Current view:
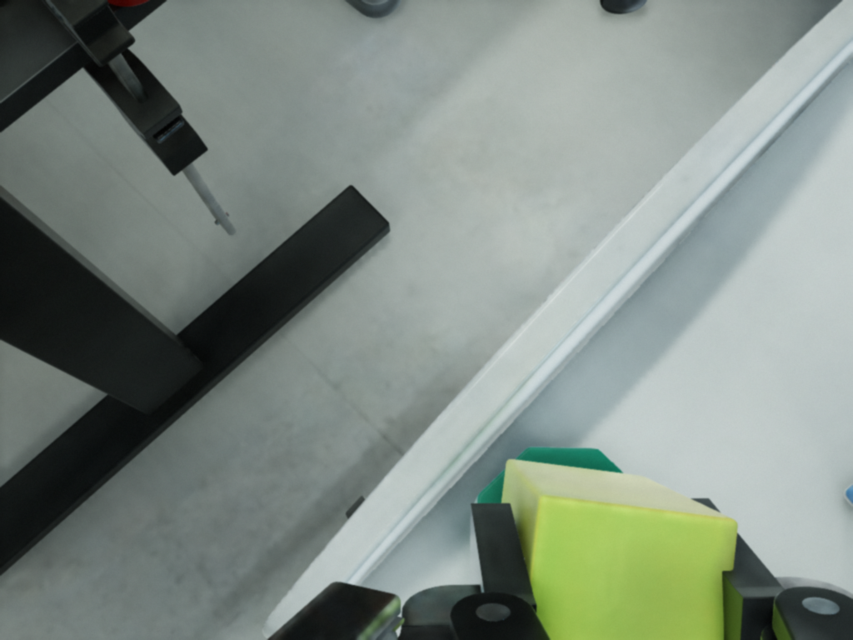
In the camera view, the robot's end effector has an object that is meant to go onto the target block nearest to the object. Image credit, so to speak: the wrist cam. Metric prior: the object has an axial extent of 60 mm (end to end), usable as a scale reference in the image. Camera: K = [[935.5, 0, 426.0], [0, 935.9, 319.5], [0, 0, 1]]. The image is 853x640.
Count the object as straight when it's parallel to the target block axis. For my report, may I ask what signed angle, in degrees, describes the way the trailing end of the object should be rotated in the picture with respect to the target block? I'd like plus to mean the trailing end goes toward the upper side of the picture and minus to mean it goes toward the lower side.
+11.3°

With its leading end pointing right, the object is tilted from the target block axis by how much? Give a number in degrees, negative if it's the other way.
-0.9

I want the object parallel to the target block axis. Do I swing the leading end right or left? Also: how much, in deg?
Right, 0.9 degrees

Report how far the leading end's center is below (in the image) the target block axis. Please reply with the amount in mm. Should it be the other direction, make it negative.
0.3
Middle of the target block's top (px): [564, 534]
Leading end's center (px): [567, 535]
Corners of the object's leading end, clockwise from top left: [506, 458], [645, 475], [629, 613], [489, 595]
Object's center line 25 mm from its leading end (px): [588, 558]
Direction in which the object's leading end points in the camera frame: [0.00, 0.06, 1.00]
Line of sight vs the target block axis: 7.4 degrees

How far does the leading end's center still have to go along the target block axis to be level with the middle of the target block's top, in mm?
Unclear when looking along the axis: probably 0 to 17 mm. A look from the side would help.
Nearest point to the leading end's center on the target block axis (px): [567, 533]
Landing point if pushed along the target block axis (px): [565, 536]
